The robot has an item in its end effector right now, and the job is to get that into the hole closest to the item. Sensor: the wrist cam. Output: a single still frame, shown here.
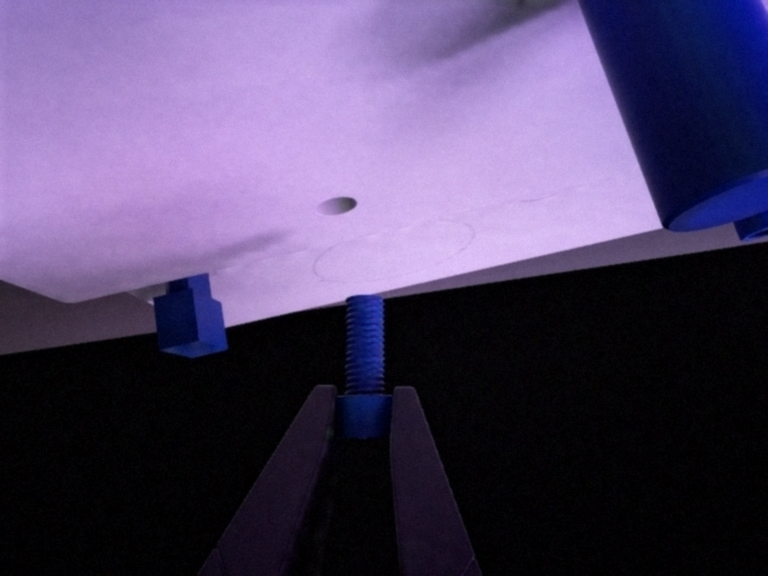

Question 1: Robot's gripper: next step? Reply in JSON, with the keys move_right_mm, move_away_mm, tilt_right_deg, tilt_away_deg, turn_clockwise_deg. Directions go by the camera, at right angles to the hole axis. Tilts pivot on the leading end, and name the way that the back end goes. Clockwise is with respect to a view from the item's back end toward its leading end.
{"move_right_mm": -1.8, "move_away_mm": -0.3, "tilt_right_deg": 11, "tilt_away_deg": 0, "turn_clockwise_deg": 0}

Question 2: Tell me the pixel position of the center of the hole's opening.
(336, 207)

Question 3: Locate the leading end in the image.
(364, 299)

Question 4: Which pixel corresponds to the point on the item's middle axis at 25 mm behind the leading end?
(366, 421)

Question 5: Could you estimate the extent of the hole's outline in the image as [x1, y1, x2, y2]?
[316, 197, 356, 216]

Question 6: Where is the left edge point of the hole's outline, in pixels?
(316, 211)

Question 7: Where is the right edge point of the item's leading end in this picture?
(384, 298)

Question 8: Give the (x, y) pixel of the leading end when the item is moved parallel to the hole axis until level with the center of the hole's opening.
(344, 206)
